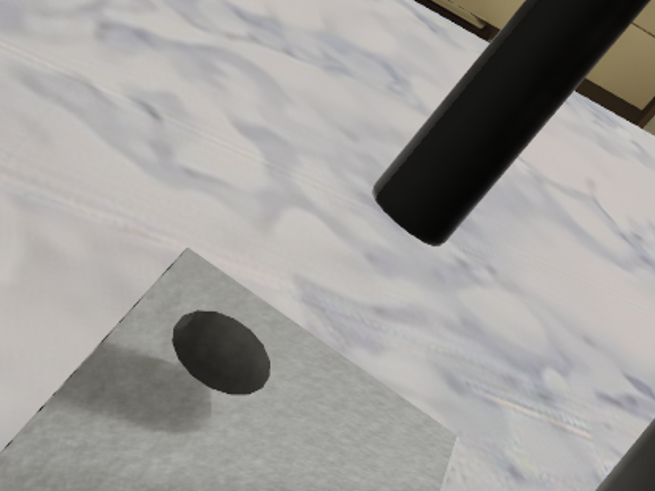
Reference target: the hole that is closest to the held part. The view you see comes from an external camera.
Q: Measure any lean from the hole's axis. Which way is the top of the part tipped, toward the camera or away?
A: away
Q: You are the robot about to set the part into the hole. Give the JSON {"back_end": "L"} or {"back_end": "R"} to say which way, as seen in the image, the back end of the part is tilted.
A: {"back_end": "R"}
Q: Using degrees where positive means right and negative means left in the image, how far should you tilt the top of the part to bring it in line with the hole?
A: -2°
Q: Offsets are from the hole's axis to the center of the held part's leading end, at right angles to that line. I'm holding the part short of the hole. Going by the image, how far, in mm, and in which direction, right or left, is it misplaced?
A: 9 mm, right
